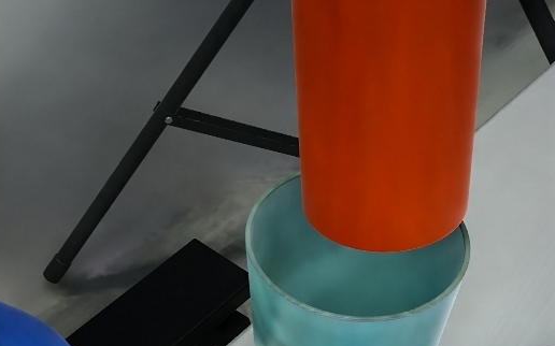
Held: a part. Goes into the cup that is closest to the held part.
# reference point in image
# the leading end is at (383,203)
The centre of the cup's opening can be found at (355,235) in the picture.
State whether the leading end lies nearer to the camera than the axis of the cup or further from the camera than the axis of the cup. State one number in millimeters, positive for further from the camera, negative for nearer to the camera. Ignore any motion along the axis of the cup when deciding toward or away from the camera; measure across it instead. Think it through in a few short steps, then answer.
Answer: Leading end at (383,203), cup at (355,235)
Gap along the axis ≈ 4.4 mm
Pushed straight in, it lands at (381,218)
Its miss has a component of 20.3 px further from the camera
Scale that way ≈ 3.25 px/mm
Offset = 20.3 / 3.25 = 6.2 mm
Answer: 6.2
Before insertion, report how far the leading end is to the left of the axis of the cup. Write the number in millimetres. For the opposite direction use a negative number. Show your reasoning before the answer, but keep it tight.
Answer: Leading end at (383,203), cup at (355,235)
Gap along the axis ≈ 4.4 mm
Pushed straight in, it lands at (381,218)
Its miss has a component of 22.5 px to the right
Scale that way ≈ 4.78 px/mm
Offset = 22.5 / 4.78 = 4.7 mm
Answer: -4.7
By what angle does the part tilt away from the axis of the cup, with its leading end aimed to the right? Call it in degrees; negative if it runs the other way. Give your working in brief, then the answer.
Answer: Leading end at (383,203)
30 mm back along its center line: (385,79)
If it were straight, that would be at (401,88)
The difference has a component of 16.9 px to the left
At about 5.36 px/mm, that's 16.9 / 5.36 = 3.2 mm
Its back end leans asin(3.2 / 30) = 6° that way, so its leading end points to the right
Answer: 6
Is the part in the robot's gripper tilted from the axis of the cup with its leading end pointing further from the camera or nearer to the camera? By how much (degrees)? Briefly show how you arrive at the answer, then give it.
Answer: Leading end at (383,203)
30 mm back along its center line: (385,79)
If it were straight, that would be at (401,88)
The difference has a component of 9.2 px further from the camera
At about 3.12 px/mm, that's 9.2 / 3.12 = 2.9 mm
Its back end leans asin(2.9 / 30) = 6° that way, so its leading end points nearer to the camera
Answer: 6 deg nearer
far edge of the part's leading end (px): (390,158)
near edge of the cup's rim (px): (343,314)
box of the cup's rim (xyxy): [251, 166, 464, 315]
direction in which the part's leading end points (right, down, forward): [0.14, 0.77, 0.63]
